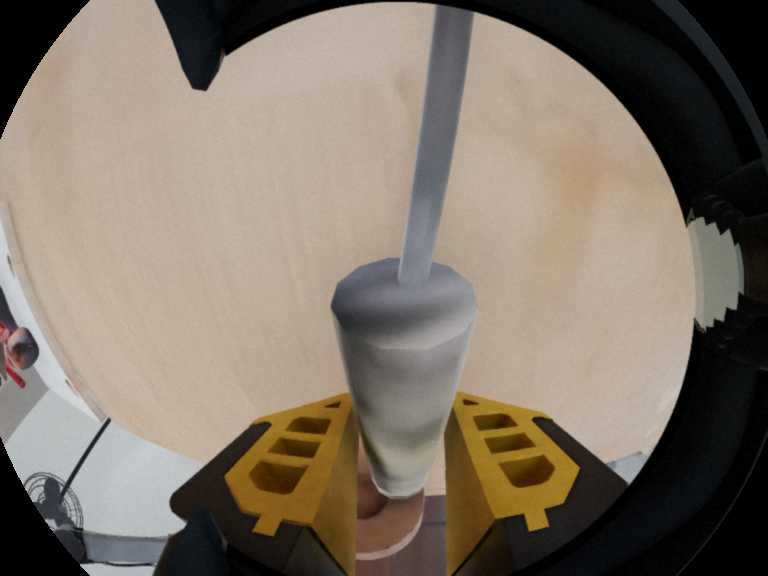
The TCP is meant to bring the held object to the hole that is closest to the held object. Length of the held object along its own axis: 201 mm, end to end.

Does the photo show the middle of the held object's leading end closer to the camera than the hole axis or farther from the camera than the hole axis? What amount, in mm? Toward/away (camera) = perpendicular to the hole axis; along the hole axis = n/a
4.4 mm farther
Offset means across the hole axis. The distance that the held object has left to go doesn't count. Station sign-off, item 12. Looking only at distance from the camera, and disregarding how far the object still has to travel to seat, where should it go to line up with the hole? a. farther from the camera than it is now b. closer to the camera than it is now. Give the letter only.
b
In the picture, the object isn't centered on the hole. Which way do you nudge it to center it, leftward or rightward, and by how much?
Leftward, 21.3 mm
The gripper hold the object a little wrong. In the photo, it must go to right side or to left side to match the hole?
Left side
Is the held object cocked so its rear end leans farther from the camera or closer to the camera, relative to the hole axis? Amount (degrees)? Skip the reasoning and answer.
10 deg closer
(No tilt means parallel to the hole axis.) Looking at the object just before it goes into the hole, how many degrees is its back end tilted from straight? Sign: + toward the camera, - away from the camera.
+10°
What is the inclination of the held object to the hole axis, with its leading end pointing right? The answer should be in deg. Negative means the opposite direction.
-1
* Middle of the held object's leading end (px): (399, 475)
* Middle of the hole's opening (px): (360, 495)
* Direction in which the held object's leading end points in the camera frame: [0.02, 0.80, 0.60]
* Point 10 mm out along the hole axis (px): (357, 488)
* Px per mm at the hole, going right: 2.0
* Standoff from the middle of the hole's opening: 7.7 mm
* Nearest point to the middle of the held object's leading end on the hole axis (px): (358, 490)
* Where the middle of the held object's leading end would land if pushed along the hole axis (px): (400, 480)
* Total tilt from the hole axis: 10 deg
